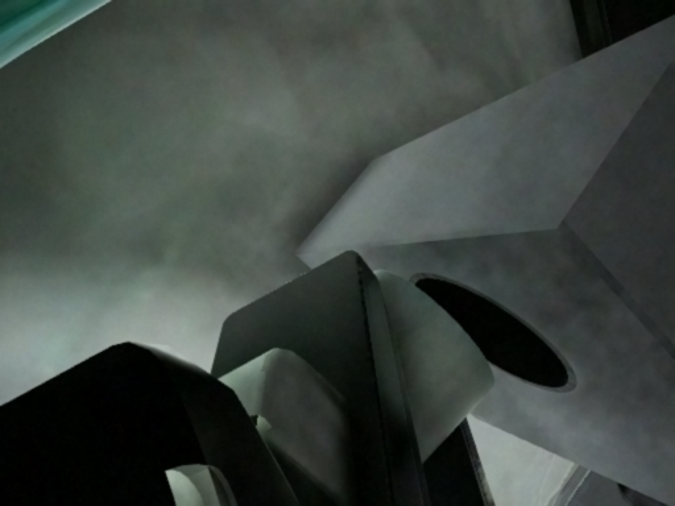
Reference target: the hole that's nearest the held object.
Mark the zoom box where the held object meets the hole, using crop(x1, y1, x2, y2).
crop(275, 106, 675, 506)
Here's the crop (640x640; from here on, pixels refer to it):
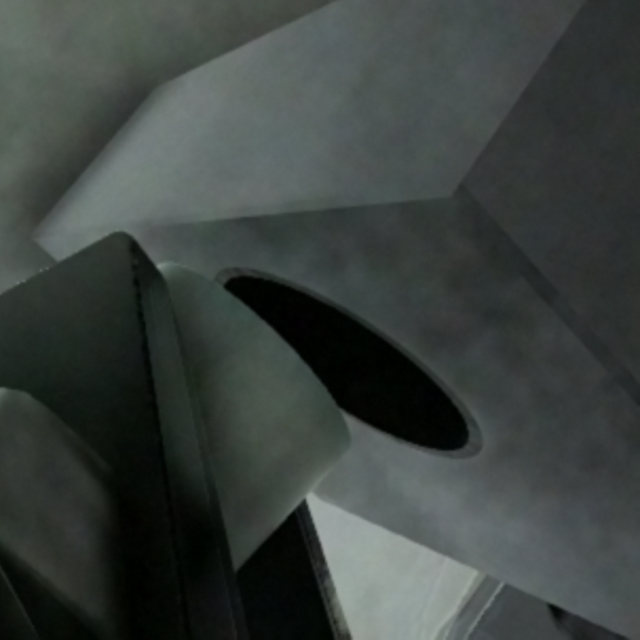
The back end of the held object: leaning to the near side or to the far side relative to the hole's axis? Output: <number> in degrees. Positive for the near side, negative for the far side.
1.1
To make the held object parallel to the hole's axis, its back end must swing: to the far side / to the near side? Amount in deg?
far side, 1.1°
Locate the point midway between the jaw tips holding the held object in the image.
(108, 414)
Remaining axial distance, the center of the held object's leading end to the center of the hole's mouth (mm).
4.3 mm
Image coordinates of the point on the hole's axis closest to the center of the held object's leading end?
(309, 403)
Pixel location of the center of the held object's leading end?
(247, 356)
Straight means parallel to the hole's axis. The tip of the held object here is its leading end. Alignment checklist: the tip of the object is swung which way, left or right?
right
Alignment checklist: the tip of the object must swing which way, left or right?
left
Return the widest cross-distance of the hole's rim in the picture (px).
290 px
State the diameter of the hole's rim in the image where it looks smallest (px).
82 px
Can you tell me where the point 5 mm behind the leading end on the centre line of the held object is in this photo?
(209, 395)
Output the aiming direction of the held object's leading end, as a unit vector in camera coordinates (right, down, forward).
[0.72, -0.65, 0.23]
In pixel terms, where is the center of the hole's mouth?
(336, 364)
